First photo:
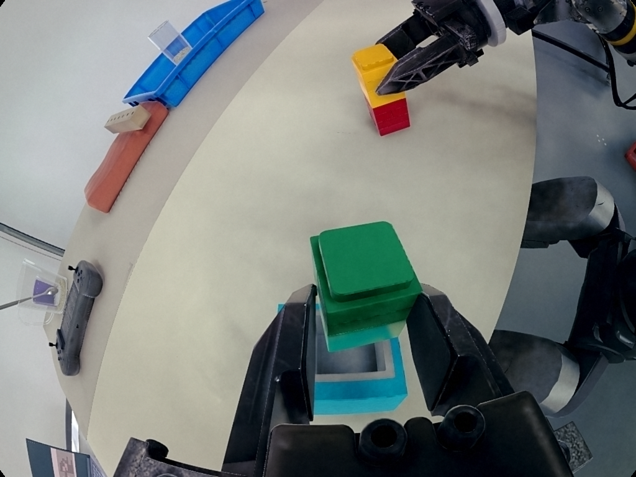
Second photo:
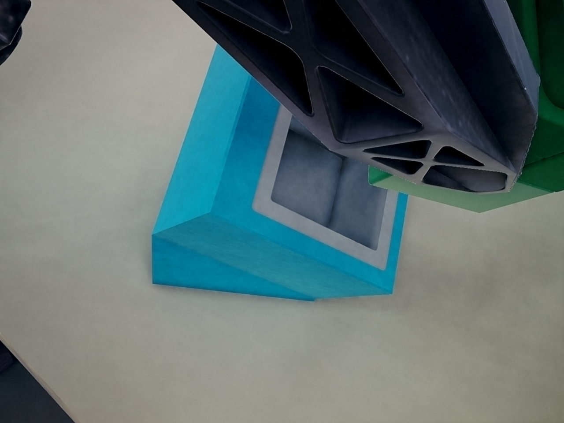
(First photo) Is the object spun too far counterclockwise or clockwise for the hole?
Counterclockwise
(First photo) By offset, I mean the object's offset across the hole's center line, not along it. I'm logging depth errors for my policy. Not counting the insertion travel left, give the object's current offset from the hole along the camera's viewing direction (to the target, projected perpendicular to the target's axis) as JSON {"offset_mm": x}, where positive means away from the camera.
{"offset_mm": -1.6}
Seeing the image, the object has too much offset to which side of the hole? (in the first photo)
The right
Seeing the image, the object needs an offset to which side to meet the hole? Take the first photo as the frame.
The left
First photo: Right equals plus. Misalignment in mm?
2.1 mm
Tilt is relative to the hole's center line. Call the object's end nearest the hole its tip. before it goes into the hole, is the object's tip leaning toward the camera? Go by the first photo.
no
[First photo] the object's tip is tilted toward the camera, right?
no
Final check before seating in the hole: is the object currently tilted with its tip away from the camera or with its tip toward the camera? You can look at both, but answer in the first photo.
It is tilted with its tip 7° away from the camera.
